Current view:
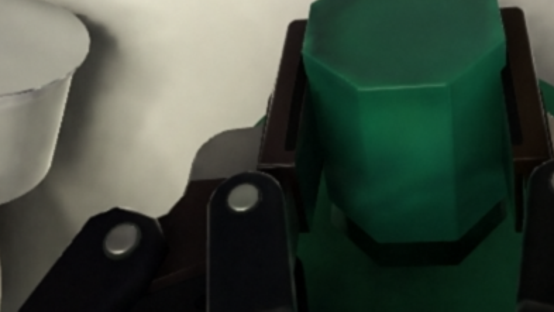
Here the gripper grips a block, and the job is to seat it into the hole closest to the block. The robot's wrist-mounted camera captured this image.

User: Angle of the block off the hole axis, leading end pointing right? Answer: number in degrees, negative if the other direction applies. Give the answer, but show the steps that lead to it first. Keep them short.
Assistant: Leading end at (416, 169)
30 mm back along its center line: (404, 57)
If it were straight, that would be at (404, 59)
The difference has a component of 0.6 px right
At about 5.1 px/mm, that's 0.6 / 5.1 = 0.1 mm
Its tail end leans asin(0.1 / 30) = 0° that way
=> 0
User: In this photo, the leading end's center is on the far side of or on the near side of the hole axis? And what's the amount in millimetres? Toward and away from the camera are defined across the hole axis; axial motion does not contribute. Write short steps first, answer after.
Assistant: Leading end at (416, 169), hole at (416, 190)
Gap along the axis ≈ 9.7 mm
Pushed straight in, it lands at (419, 200)
Its miss has a component of 10.8 px to the near side
Scale that way ≈ 3.65 px/mm
Offset = 10.8 / 3.65 = 3.0 mm
=> near side, 3.0 mm
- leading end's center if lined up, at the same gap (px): (413, 158)
